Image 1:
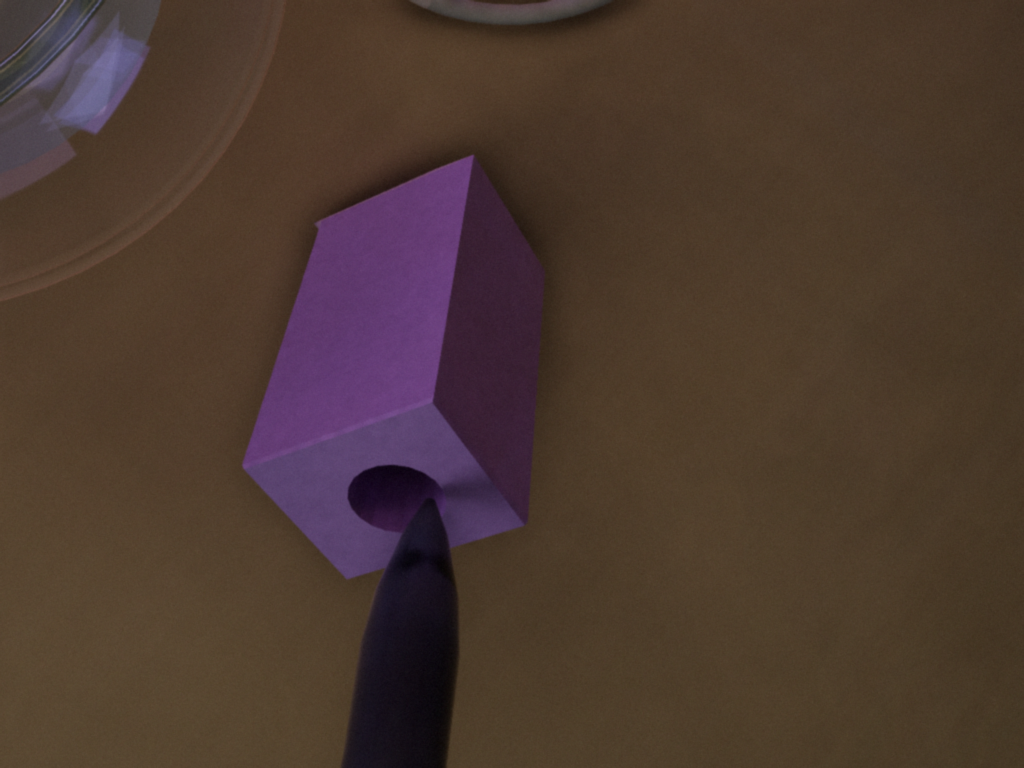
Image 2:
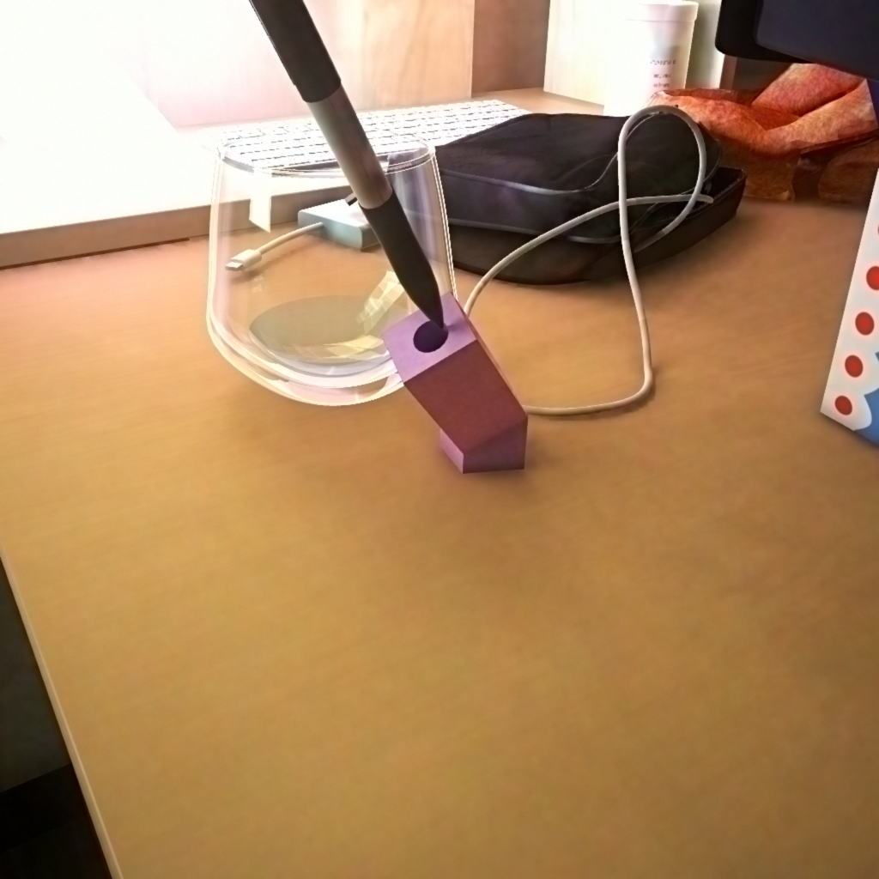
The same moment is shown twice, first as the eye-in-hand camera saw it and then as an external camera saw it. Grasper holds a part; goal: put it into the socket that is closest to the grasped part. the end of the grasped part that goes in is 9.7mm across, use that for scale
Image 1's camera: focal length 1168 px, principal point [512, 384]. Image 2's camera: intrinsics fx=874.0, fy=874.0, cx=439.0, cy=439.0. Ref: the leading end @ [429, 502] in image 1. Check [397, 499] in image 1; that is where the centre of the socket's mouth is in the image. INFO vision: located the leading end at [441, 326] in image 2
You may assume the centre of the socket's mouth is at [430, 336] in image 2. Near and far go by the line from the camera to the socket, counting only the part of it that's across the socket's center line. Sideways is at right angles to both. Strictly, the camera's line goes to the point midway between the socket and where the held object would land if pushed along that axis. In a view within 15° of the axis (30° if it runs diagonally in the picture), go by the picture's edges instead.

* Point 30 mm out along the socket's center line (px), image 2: [388, 277]
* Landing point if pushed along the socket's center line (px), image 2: [443, 329]
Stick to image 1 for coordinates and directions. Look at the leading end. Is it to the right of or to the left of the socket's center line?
Right
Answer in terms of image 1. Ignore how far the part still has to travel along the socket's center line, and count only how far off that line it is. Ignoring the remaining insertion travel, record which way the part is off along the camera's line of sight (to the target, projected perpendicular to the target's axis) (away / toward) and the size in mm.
Toward, 2 mm
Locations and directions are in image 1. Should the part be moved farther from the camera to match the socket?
Yes
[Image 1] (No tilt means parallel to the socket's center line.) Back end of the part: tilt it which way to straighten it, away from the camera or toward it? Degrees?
Away from the camera, 8.2°
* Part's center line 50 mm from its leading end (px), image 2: [376, 197]
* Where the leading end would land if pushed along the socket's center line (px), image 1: [431, 491]
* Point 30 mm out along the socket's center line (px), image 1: [354, 730]
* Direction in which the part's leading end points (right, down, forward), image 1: [0.03, -0.56, 0.83]
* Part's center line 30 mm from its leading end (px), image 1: [402, 711]
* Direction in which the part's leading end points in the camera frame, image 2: [0.33, 0.55, 0.77]
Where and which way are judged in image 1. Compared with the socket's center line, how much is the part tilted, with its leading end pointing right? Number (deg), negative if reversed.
-0.6
